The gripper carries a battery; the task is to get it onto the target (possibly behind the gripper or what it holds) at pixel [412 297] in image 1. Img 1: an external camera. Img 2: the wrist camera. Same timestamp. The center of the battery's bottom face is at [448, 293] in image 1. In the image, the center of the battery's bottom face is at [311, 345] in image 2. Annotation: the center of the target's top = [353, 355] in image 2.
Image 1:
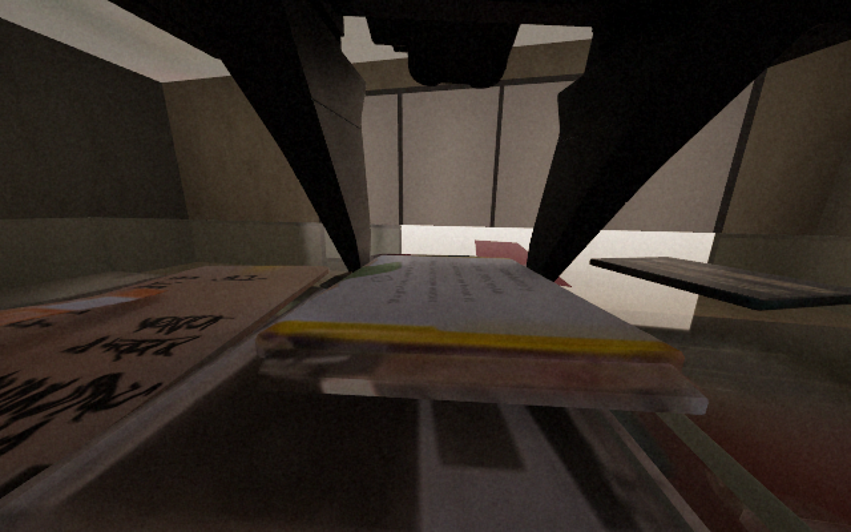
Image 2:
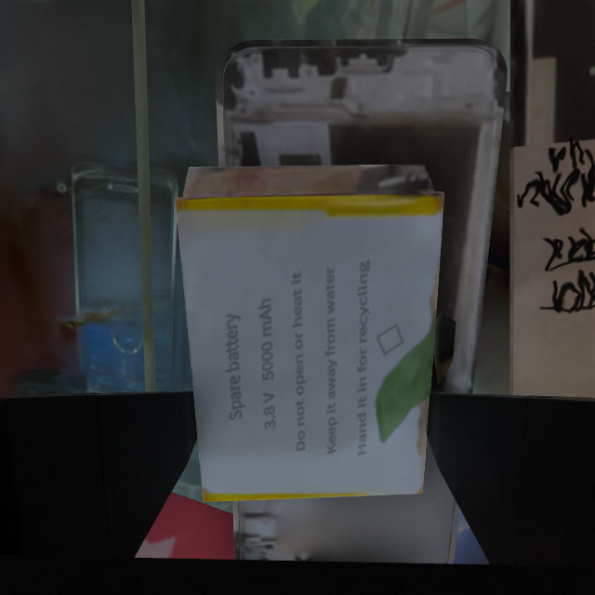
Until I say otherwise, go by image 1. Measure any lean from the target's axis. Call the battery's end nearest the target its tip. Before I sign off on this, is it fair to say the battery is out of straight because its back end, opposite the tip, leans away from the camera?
Yes
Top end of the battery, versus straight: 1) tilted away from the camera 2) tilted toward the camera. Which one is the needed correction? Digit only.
2
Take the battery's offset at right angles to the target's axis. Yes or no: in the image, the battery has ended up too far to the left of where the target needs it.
No
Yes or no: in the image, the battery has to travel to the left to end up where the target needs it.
Yes
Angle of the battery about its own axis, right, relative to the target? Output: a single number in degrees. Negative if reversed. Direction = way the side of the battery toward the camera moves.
1
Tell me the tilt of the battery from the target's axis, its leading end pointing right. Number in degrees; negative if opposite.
0
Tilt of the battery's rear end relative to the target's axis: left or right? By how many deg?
0 degrees
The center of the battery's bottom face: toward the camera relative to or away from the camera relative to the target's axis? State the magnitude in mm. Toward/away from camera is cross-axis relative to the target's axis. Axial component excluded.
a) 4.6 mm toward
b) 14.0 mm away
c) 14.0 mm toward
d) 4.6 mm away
a
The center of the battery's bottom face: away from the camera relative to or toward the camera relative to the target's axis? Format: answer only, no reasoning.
toward
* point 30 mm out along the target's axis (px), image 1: [412, 199]
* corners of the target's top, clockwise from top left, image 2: [211, 35], [514, 37], [454, 584], [234, 587]
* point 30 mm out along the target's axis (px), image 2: [371, 412]
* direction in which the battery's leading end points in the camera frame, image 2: [-0.01, -0.32, 0.95]
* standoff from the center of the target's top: 3.2 mm
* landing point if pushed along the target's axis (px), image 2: [310, 340]
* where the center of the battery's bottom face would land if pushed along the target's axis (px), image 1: [448, 303]
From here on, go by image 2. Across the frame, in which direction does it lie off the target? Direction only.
left
